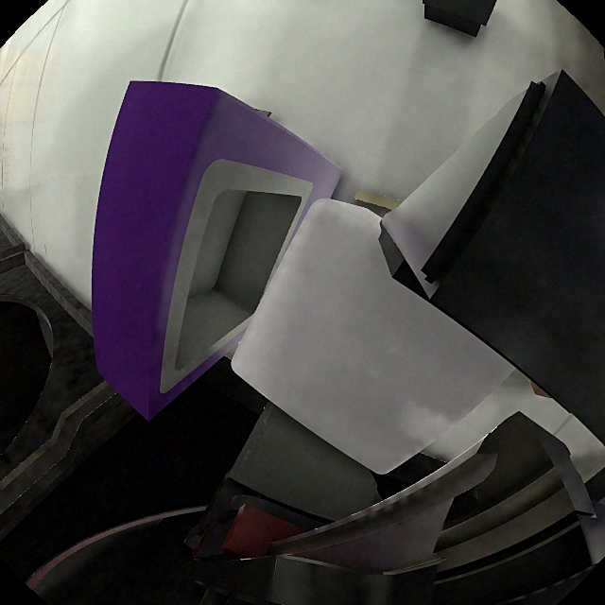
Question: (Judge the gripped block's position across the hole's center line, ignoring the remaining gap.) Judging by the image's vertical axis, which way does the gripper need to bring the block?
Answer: Down
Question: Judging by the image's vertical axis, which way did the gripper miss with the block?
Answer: Up
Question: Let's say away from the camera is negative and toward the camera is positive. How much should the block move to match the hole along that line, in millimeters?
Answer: +3 mm
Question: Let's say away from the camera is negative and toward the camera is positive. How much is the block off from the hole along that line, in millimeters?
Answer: -3 mm
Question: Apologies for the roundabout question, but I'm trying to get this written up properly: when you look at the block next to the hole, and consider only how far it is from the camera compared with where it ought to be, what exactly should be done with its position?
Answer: Move it closer to the camera
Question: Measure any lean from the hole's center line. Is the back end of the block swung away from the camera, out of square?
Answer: No
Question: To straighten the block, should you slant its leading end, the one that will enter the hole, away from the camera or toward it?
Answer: toward
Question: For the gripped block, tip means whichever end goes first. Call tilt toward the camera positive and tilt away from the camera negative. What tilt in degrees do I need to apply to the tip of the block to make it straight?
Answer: +2°
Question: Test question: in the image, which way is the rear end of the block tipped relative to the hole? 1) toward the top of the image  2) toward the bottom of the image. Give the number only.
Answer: 2
